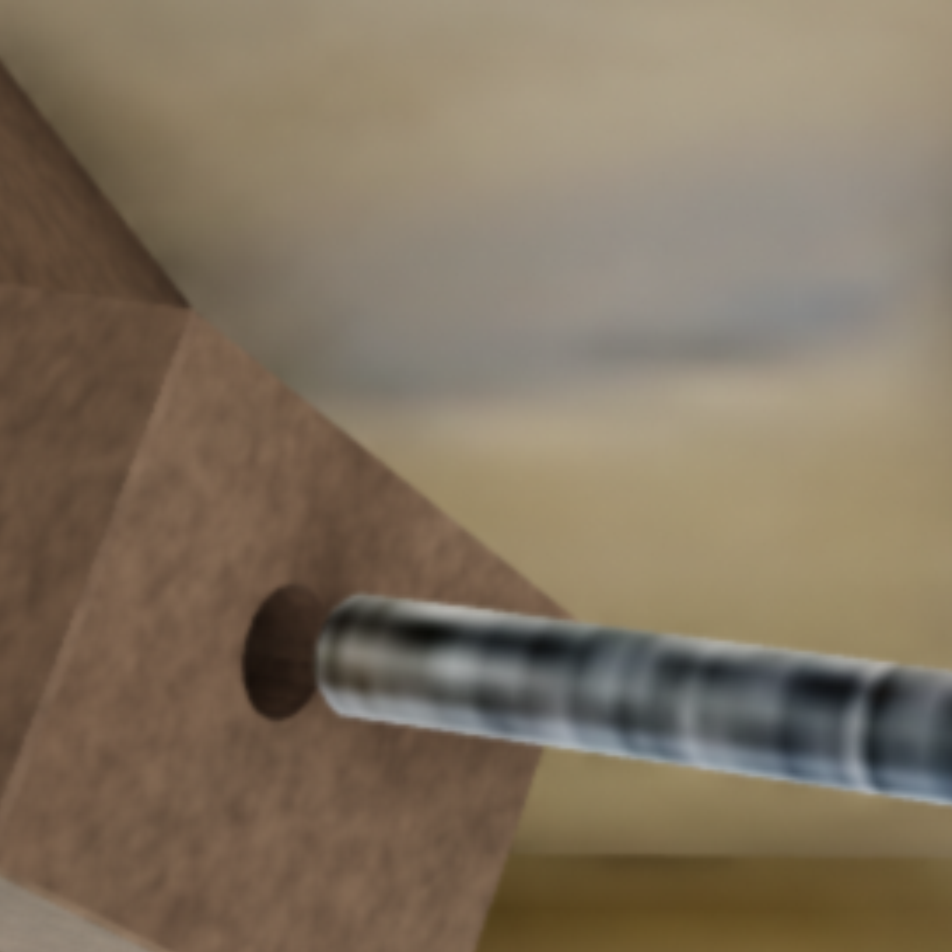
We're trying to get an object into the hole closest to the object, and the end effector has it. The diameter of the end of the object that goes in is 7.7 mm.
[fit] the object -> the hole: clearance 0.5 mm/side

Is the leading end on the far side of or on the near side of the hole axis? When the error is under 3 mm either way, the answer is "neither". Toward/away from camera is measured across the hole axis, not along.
neither
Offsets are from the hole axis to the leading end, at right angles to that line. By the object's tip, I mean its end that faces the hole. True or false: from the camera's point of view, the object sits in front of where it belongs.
False
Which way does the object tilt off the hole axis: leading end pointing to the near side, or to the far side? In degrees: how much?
near side, 1 degree
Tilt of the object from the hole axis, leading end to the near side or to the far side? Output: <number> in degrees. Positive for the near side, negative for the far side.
1
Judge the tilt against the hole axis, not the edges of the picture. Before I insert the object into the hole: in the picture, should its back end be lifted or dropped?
Dropped
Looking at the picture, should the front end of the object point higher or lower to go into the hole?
higher
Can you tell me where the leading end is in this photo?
(341, 652)
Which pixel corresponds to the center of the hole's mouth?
(286, 652)
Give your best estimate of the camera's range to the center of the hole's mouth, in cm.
21.2 cm
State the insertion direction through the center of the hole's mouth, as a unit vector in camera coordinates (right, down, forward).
[-0.89, -0.14, 0.43]
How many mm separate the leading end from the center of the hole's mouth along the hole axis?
3 mm
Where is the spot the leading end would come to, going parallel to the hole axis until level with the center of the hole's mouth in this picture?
(302, 645)
